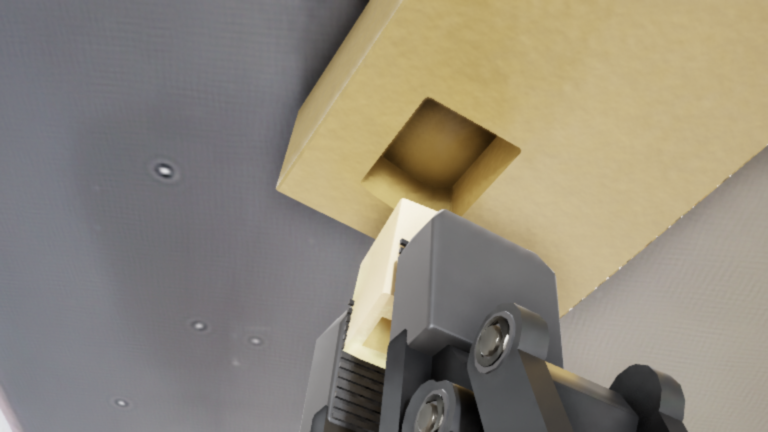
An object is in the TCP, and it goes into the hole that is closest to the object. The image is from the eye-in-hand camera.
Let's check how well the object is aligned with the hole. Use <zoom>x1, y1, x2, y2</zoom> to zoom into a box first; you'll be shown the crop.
<zoom>240, 60, 610, 430</zoom>
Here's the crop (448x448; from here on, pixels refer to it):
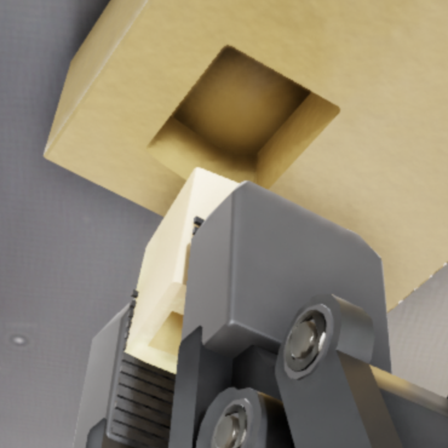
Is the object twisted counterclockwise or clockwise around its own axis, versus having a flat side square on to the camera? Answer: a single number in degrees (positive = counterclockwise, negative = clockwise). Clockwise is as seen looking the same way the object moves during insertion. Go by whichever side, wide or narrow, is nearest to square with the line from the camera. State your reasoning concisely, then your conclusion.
Across its leading end, its midline runs from (168, 211) to (273, 252)
Square to the camera, that would run from (164, 222) to (278, 241)
So it's rolled about 18° clockwise
Final answer: -18
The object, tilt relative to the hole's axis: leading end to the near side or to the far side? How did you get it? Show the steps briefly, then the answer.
Leading end at (221, 231)
10 mm back along its center line: (210, 301)
If it were straight, that would be at (216, 297)
The difference has a component of 4.7 px to the far side
At about 6.32 px/mm, that's 4.7 / 6.32 = 0.7 mm
Its rear end leans asin(0.7 / 10) = 4° that way, so its leading end points to the near side
Final answer: Near side
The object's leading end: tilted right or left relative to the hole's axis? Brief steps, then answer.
Leading end at (221, 231)
10 mm back along its center line: (210, 301)
If it were straight, that would be at (216, 297)
The difference has a component of 6.1 px left
At about 9.41 px/mm, that's 6.1 / 9.41 = 0.6 mm
Its rear end leans asin(0.6 / 10) = 3° that way, so its leading end points right
Final answer: Right
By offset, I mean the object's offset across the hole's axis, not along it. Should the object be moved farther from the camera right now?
No
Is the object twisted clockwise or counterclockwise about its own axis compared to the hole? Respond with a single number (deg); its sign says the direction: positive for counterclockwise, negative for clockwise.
8
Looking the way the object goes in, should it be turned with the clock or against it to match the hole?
With it
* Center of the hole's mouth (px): (237, 134)
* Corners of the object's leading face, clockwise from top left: (195, 166), (306, 210), (244, 289), (143, 251)
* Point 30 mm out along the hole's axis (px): (223, 340)
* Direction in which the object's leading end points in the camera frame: [0.15, -0.71, 0.69]
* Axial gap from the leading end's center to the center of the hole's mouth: 7.1 mm
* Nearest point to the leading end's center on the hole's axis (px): (234, 174)
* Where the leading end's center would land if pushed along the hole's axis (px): (224, 190)
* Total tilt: 6°
